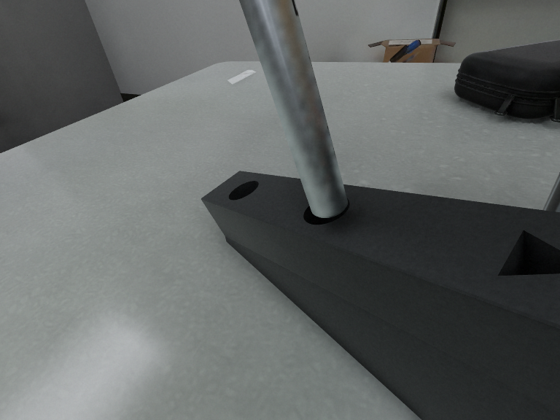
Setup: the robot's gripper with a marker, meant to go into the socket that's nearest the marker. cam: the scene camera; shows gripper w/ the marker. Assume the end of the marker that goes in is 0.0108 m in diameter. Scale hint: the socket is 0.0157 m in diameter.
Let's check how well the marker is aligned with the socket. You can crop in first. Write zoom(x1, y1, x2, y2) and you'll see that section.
zoom(220, 30, 500, 310)
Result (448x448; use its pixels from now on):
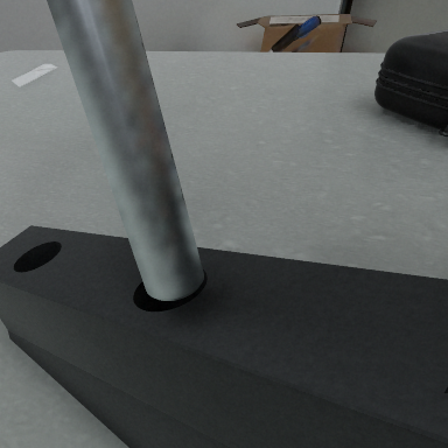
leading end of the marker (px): (175, 286)
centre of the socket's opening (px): (169, 286)
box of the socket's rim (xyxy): [133, 264, 207, 311]
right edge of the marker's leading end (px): (204, 276)
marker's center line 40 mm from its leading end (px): (106, 55)
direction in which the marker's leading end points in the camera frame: [0.33, 0.81, 0.49]
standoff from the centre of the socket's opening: 4.9 mm
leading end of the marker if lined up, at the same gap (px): (161, 267)
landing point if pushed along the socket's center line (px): (184, 306)
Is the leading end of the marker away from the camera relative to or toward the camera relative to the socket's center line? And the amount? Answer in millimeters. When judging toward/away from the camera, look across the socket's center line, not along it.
toward, 8.5 mm
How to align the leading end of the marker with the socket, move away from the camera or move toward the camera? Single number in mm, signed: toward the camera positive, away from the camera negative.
-8.5
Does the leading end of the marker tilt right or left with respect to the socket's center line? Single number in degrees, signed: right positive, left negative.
-4
